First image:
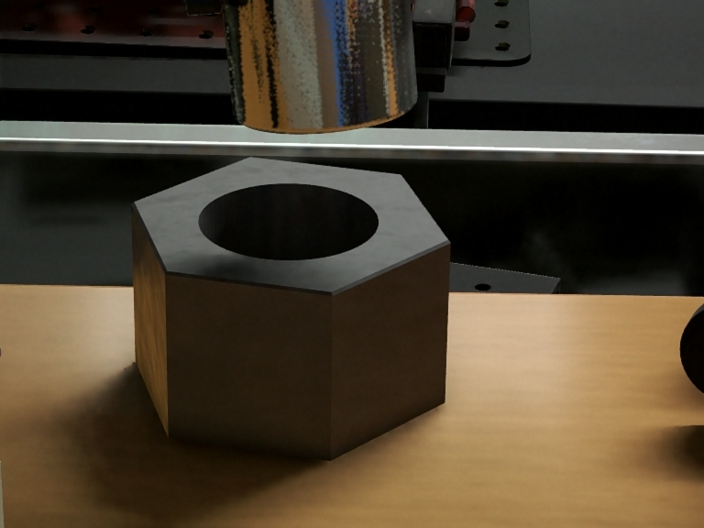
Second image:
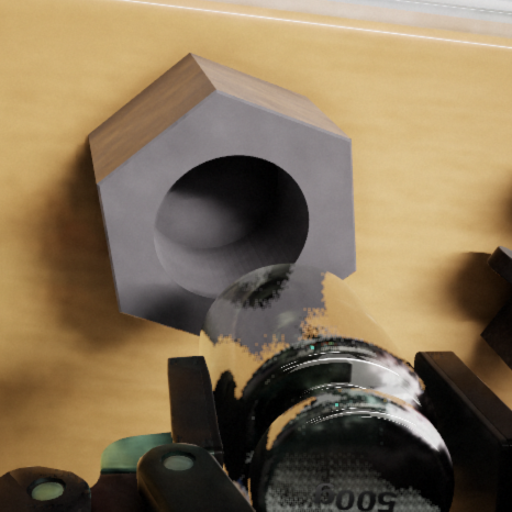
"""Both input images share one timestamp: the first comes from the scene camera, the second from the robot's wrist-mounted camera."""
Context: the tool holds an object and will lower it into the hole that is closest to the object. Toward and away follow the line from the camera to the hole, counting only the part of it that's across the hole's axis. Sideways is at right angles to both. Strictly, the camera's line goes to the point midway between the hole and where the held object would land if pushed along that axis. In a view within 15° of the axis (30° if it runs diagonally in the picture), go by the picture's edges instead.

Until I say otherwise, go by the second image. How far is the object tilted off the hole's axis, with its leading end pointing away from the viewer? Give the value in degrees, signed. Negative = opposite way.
9
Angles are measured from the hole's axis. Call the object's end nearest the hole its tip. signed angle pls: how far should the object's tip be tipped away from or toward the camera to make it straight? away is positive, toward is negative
-9°
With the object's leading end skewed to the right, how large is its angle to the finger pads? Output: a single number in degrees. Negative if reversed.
0
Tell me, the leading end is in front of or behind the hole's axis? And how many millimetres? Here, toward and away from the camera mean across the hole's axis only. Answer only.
Behind, 15.0 mm
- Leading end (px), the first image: (325, 110)
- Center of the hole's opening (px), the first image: (288, 220)
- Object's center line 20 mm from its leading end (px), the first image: (317, 14)
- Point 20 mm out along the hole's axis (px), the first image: (288, 134)
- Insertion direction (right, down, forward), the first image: [-0.01, 0.90, 0.44]
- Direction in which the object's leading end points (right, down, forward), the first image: [0.08, 0.94, 0.32]
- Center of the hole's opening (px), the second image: (231, 229)
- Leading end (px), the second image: (284, 342)
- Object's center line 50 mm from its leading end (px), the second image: (340, 463)
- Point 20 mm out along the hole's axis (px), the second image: (249, 265)
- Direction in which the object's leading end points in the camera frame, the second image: [0.01, -0.29, 0.96]
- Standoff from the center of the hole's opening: 31.1 mm
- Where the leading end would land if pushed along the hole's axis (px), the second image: (252, 278)
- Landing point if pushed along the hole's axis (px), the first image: (324, 247)
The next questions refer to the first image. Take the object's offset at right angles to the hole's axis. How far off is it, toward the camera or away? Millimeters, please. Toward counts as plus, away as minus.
+13.0 mm
